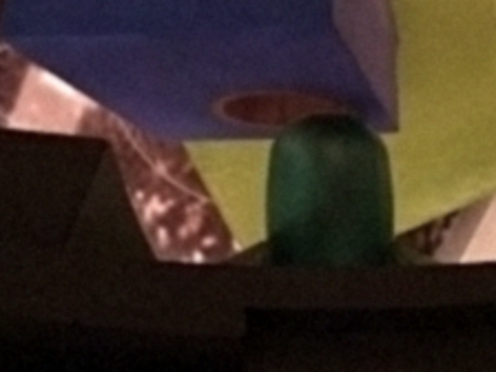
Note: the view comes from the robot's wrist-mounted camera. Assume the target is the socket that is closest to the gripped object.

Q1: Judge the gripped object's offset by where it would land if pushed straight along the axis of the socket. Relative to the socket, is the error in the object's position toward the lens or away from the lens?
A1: Toward the lens
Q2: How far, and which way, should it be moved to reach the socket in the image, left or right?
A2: 9.5 mm left
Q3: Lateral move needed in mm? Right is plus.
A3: -9.5 mm
